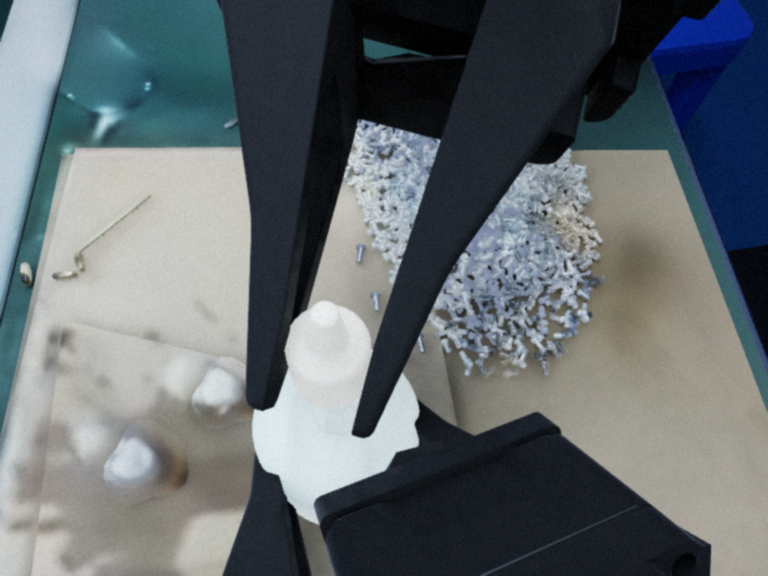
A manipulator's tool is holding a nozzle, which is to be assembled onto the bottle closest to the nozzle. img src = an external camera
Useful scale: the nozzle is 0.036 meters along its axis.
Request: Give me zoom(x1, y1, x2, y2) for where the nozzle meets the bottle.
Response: zoom(210, 250, 450, 490)
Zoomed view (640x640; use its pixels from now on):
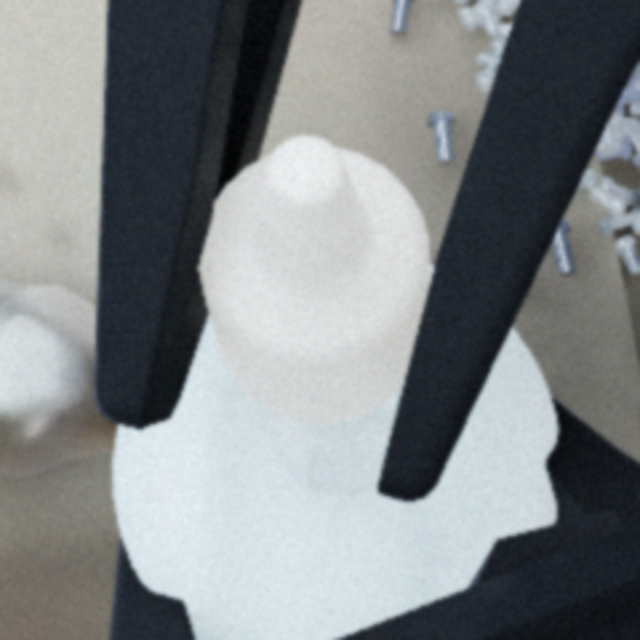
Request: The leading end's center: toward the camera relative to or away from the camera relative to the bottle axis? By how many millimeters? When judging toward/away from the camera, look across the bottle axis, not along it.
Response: Away, 2.0 mm
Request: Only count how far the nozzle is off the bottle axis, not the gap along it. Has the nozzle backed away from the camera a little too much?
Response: Yes
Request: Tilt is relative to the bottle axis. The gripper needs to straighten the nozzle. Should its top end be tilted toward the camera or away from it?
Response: away
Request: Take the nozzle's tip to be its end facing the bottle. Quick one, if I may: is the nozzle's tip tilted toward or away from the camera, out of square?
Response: Away
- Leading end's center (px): (322, 319)
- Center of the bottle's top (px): (340, 380)
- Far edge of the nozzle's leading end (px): (320, 217)
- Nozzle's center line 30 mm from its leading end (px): (318, 210)
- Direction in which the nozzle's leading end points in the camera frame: [-0.08, 0.36, 0.93]
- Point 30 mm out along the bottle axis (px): (340, 255)
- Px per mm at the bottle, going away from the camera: 11.2
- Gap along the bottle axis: 10.7 mm
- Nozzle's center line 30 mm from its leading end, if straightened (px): (317, 166)
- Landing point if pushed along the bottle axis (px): (323, 358)
